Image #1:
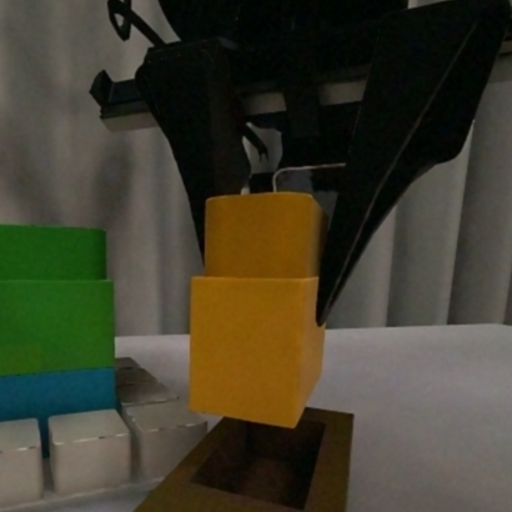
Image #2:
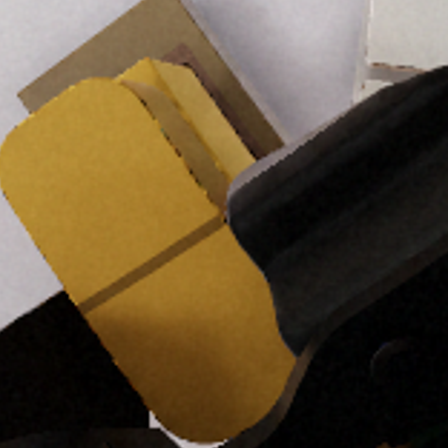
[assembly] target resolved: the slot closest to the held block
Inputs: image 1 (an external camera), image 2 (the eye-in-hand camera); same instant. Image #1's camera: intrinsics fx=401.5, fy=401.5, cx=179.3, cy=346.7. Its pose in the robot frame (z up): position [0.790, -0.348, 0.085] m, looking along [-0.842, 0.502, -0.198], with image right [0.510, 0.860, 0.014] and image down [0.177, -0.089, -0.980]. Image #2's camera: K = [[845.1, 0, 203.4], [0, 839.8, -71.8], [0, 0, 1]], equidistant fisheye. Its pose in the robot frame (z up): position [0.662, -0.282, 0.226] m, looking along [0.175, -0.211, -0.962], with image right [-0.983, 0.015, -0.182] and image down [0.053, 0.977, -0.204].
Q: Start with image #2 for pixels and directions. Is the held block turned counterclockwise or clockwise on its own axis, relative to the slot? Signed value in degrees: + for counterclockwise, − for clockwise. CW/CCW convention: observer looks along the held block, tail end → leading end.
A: -1
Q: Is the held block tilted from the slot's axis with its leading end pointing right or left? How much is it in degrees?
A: 0°
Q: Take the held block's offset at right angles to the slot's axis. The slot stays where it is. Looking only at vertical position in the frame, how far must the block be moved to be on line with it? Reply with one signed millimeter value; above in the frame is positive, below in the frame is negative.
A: +0.9 mm
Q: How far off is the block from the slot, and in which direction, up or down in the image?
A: 0.9 mm down
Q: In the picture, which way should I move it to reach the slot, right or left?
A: left
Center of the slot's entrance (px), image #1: (268, 447)
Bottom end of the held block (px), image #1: (265, 388)
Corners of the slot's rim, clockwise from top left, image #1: (247, 410), (326, 423), (303, 510), (187, 481)
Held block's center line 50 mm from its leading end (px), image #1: (274, 234)
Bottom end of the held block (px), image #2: (214, 219)
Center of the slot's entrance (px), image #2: (211, 204)
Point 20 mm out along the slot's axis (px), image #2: (194, 215)
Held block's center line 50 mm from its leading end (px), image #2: (159, 259)
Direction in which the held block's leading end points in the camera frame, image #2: [0.18, 0.21, 0.96]
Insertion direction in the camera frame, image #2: [0.18, 0.20, 0.96]
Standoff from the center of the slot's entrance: 19.3 mm
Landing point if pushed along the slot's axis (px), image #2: (228, 208)
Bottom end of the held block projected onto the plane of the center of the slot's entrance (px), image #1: (262, 442)
